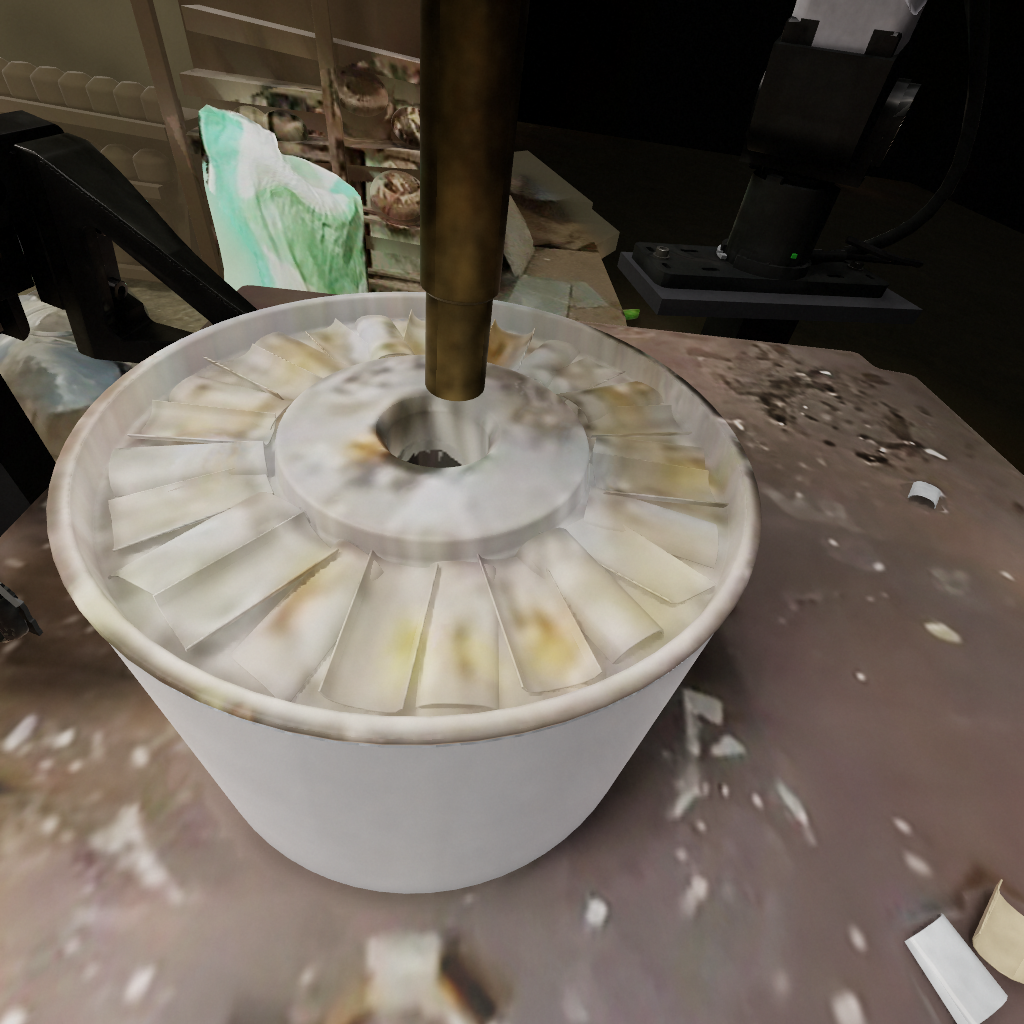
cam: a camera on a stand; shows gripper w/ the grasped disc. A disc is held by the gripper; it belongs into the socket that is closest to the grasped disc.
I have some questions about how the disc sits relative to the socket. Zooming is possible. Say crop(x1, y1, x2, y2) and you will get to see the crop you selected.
crop(210, 190, 670, 650)
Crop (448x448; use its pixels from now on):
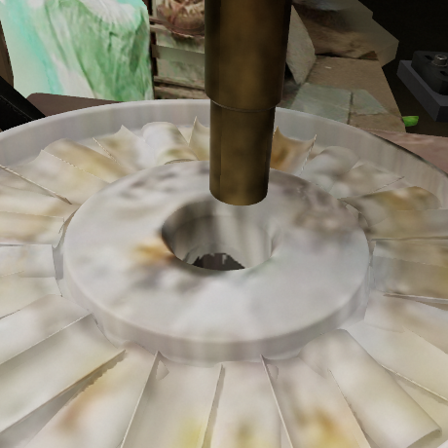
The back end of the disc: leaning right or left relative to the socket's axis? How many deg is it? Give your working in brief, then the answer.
Bottom at [238, 190]
30 mm back along its center line: [245, 50]
If it were straight, that would be at [244, 50]
The difference has a component of 1.8 px right
At about 5.35 px/mm, that's 1.8 / 5.35 = 0.3 mm
Its back end leans asin(0.3 / 30) = 1° that way, so its bottom points left
Answer: 1 degree right
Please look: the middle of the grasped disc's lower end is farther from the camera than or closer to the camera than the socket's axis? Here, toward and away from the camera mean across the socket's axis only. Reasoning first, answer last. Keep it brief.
Bottom at [238, 190], socket at [223, 231]
Gap along the axis ≈ 3.3 mm
Pushed straight in, it lands at [238, 203]
Its miss has a component of 29.2 px farther from the camera
Scale that way ≈ 2.5 px/mm
Offset = 29.2 / 2.5 = 11.7 mm
Answer: farther
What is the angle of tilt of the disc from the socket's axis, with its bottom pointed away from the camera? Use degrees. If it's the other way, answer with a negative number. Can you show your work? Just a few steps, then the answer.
If it were straight, the disc would be seen about 59° from end-on
It's seen about 59° from end-on
Its back end leans 59 - 59 = 0°
Answer: 0
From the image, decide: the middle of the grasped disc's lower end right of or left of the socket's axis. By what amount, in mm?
3.1 mm right
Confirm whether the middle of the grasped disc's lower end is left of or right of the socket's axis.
right
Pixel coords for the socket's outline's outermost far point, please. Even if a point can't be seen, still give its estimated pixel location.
[224, 200]
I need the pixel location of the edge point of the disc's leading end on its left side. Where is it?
[209, 188]
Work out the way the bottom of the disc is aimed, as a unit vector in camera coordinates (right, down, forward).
[-0.12, 0.72, 0.69]
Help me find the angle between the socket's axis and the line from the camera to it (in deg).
55
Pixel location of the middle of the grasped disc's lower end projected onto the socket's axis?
[223, 218]
